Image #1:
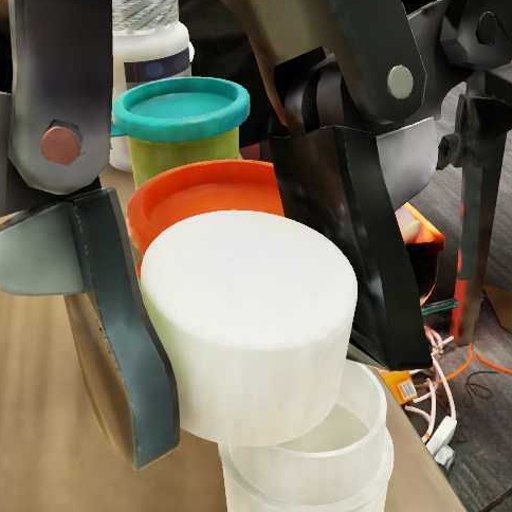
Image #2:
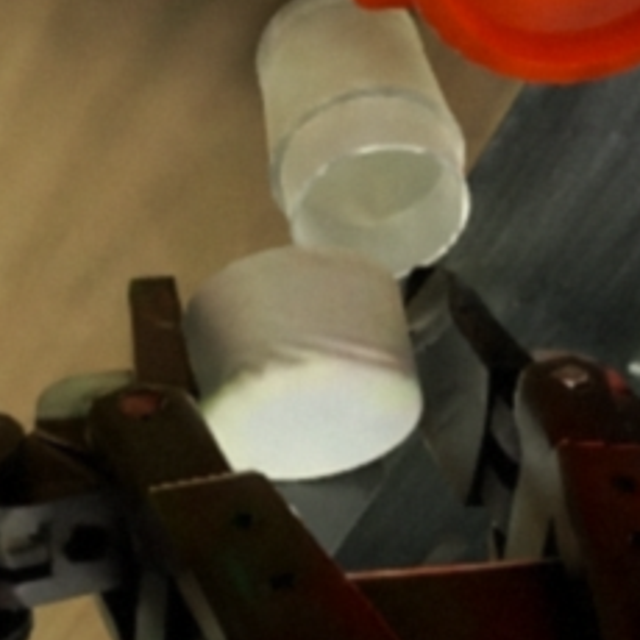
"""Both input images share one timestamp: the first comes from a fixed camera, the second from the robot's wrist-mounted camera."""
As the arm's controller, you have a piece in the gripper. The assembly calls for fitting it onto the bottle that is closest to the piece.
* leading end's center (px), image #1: (238, 362)
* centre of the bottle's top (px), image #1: (304, 394)
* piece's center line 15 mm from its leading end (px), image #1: (245, 292)
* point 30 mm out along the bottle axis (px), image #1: (305, 260)
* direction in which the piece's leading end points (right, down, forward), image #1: [-0.02, 0.83, 0.55]
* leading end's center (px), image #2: (292, 314)
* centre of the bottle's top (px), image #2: (380, 217)
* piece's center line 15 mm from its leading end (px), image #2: (306, 399)
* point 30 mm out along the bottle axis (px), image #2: (413, 360)
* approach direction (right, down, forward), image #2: [0.03, -0.67, 0.74]
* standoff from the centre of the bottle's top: 0.018 m
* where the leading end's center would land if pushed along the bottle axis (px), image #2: (281, 233)
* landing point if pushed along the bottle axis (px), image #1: (242, 439)

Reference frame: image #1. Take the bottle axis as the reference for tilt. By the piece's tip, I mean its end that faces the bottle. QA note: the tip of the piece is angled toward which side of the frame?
Left

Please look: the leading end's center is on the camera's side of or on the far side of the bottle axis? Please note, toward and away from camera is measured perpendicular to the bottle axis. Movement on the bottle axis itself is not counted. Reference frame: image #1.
camera's side

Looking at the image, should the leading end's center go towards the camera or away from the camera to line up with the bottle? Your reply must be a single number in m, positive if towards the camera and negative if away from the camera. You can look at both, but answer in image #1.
-0.012

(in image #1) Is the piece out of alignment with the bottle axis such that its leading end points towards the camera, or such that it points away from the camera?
away

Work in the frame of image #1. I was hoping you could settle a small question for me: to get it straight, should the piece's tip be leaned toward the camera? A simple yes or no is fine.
Yes
